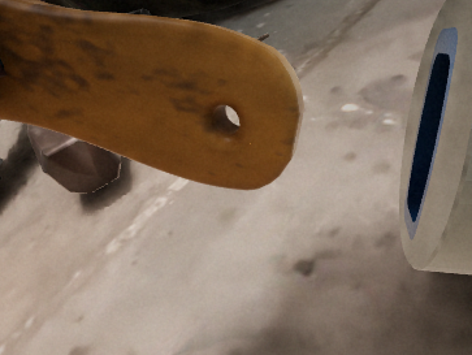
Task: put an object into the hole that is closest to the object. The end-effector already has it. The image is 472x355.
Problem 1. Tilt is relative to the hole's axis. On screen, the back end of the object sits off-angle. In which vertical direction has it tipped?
Up
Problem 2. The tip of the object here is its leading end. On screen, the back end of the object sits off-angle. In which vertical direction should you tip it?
Down
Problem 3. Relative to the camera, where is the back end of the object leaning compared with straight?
Toward the camera
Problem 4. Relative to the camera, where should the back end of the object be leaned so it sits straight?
Away from the camera
